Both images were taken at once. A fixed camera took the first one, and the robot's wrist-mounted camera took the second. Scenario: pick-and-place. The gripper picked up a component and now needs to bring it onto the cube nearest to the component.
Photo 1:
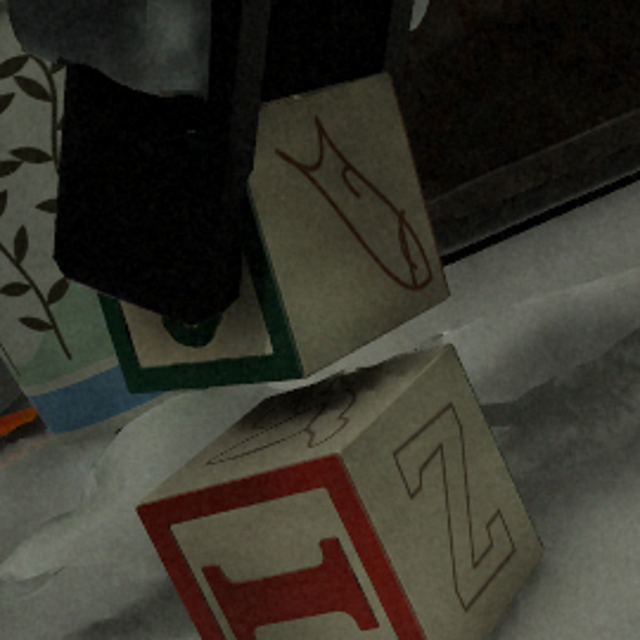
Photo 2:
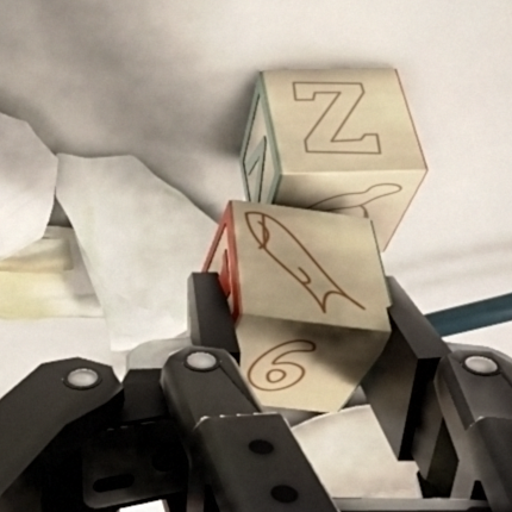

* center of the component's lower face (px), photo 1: [292, 346]
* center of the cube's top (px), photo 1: [297, 420]
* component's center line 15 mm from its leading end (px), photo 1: [258, 231]
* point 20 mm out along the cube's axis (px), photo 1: [223, 266]
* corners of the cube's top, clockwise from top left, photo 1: [130, 507], [266, 395], [454, 339], [336, 452]
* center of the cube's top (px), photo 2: [336, 217]
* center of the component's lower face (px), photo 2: [277, 255]
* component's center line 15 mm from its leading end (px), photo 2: [285, 309]
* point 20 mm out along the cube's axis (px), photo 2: [354, 296]
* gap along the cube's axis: 6 mm
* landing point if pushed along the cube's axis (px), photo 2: [273, 233]
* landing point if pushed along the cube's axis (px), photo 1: [312, 387]

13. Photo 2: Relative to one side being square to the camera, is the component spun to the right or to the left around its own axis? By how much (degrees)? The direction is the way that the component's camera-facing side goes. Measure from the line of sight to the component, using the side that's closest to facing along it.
right, 24°

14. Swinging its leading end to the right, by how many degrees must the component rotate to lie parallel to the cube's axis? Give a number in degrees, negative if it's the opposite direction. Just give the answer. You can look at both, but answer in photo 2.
-1

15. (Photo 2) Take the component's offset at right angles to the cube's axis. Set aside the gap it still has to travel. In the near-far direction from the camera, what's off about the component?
It's too far from the camera.

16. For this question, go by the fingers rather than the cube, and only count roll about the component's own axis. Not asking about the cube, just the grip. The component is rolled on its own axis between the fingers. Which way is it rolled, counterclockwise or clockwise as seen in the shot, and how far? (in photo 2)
Clockwise, 10°

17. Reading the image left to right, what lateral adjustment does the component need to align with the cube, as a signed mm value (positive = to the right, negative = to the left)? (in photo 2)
+14 mm

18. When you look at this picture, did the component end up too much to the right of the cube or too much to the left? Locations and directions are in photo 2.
left

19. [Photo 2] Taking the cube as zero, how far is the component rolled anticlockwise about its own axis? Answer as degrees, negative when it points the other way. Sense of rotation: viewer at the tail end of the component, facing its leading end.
-8

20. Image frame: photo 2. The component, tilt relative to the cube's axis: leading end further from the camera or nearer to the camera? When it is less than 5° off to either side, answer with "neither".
further

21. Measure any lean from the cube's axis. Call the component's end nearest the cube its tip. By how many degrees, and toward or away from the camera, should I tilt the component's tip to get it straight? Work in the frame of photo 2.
9 degrees, toward the camera.
